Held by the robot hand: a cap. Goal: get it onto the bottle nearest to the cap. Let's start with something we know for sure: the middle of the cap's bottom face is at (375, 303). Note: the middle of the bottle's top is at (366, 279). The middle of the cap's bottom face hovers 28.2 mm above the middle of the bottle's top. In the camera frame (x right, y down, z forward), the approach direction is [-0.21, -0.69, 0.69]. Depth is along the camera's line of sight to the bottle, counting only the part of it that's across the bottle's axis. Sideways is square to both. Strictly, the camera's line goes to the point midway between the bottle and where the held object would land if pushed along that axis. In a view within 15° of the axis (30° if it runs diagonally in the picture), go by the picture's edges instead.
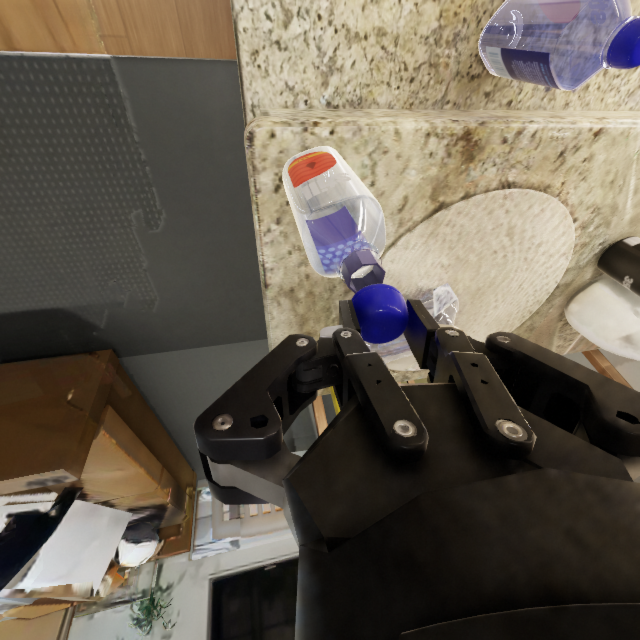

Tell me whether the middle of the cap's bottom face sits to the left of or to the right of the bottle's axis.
left

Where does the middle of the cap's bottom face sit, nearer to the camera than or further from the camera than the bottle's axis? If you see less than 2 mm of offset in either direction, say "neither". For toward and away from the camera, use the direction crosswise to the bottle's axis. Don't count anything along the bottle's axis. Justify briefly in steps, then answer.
Leading end at (375, 303), bottle at (366, 279)
Gap along the axis ≈ 28.2 mm
Pushed straight on, it lands at (361, 275)
Its miss has a component of 6.5 px nearer to the camera
Scale that way ≈ 1.14 px/mm
Offset = 6.5 / 1.14 = 5.7 mm
Final answer: nearer

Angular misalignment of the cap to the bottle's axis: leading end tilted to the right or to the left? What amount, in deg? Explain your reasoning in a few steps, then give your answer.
Leading end at (375, 303)
20 mm back along its center line: (381, 328)
If it were straight, that would be at (388, 327)
The difference has a component of 6.7 px to the left
At about 1.89 px/mm, that's 6.7 / 1.89 = 3.5 mm
Its back end leans asin(3.5 / 20) = 10° that way, so its leading end points to the right
Final answer: right, 10°
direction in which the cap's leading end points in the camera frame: [-0.01, -0.71, 0.71]
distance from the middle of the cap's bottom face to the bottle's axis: 6.0 mm
